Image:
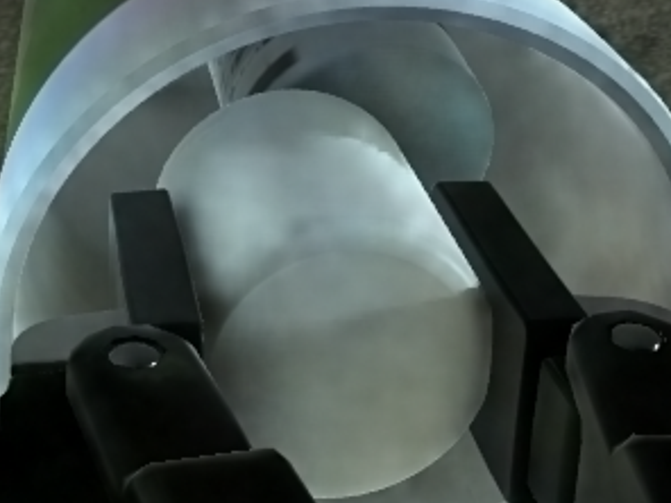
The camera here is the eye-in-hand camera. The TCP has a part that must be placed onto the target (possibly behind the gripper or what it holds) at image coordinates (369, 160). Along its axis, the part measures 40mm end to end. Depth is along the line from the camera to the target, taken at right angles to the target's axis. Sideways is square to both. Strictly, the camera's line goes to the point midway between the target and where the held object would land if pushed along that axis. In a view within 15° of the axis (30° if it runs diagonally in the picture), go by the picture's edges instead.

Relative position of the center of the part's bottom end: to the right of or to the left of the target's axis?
Left
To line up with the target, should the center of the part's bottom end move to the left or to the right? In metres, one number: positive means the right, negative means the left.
0.0133
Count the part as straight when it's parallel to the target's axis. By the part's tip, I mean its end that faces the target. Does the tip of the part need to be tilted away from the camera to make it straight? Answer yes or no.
no
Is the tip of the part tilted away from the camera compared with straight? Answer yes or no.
yes
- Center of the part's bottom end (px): (281, 210)
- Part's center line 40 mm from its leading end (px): (342, 372)
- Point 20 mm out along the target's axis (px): (410, 251)
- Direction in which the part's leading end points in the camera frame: [-0.06, -0.33, 0.94]
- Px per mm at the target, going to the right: 7.5
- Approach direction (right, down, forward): [-0.10, -0.50, 0.86]
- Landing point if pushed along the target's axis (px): (274, 189)
